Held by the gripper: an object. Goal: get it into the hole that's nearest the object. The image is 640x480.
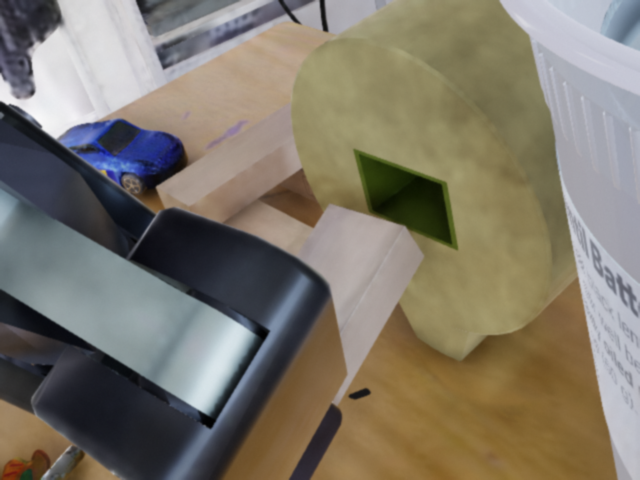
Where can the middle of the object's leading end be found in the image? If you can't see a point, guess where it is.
[376, 229]
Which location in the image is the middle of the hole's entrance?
[404, 198]
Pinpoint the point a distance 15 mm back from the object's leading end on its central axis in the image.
[347, 277]
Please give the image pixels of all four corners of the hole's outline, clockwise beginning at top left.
[358, 153], [441, 184], [452, 245], [372, 210]
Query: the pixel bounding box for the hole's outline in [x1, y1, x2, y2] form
[358, 153, 452, 245]
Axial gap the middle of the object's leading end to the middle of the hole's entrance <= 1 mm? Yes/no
no
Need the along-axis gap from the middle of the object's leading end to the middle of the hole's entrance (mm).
11.0 mm
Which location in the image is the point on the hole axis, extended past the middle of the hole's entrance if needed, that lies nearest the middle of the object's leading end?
[375, 221]
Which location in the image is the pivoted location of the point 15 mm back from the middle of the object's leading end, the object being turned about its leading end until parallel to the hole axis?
[334, 262]
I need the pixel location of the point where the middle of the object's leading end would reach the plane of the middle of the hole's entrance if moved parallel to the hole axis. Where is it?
[405, 206]
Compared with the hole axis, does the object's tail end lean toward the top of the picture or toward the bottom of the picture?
down
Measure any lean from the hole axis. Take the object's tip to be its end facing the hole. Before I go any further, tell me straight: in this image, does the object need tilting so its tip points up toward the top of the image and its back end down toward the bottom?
No
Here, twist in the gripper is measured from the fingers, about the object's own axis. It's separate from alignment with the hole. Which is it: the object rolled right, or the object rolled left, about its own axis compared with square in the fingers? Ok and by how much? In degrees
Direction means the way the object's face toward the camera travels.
right, 2 degrees
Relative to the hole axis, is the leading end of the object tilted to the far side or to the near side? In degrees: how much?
near side, 8 degrees
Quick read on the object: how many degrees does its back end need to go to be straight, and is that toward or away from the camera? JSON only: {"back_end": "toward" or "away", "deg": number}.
{"back_end": "toward", "deg": 8}
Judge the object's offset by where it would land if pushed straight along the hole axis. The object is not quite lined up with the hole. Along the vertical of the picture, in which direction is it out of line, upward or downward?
Downward
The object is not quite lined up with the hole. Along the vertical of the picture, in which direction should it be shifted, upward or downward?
Upward
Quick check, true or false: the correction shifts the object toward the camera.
True
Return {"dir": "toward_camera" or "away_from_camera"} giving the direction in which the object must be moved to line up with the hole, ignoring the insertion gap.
{"dir": "toward_camera"}
